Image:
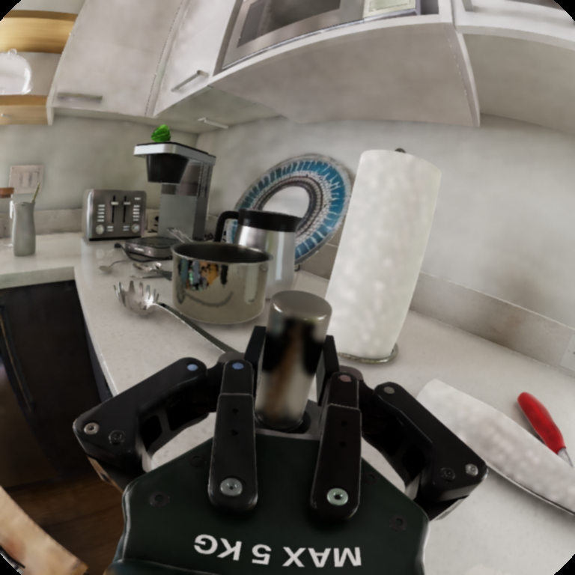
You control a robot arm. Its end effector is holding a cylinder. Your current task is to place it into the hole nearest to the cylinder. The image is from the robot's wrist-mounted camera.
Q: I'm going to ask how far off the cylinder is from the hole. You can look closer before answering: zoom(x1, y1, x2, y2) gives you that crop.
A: zoom(180, 270, 420, 510)
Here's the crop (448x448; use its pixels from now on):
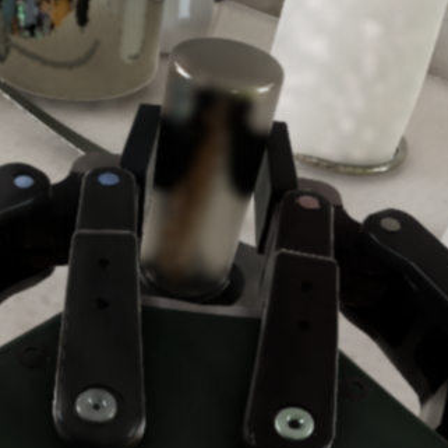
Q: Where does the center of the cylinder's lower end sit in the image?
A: x=183, y=267
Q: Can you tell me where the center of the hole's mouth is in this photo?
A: x=198, y=277
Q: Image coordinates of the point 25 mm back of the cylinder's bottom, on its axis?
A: x=194, y=217
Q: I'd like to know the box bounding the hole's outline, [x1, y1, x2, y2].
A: [151, 246, 244, 312]
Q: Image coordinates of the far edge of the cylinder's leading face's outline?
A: x=190, y=236
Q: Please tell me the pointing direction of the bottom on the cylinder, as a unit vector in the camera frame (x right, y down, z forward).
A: [-0.16, 0.92, 0.36]
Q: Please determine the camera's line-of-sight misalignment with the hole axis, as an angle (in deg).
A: 46
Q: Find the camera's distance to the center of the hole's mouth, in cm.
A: 18.5 cm
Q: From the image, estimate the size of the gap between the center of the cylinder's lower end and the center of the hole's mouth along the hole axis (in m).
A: 0.0035
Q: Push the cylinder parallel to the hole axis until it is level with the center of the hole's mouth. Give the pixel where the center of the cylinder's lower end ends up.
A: x=182, y=274
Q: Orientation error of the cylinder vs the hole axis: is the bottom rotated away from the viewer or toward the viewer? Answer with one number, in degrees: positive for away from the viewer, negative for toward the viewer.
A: +5
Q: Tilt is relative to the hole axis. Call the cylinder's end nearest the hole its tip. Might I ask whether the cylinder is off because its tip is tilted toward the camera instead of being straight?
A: No
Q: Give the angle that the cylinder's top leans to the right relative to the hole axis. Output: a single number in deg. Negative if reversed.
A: +1
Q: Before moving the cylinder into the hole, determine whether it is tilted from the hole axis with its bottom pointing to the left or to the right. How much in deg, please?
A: 1° left
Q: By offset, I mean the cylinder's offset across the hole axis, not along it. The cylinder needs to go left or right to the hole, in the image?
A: Right
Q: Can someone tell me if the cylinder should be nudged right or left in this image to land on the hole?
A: It should be nudged right.
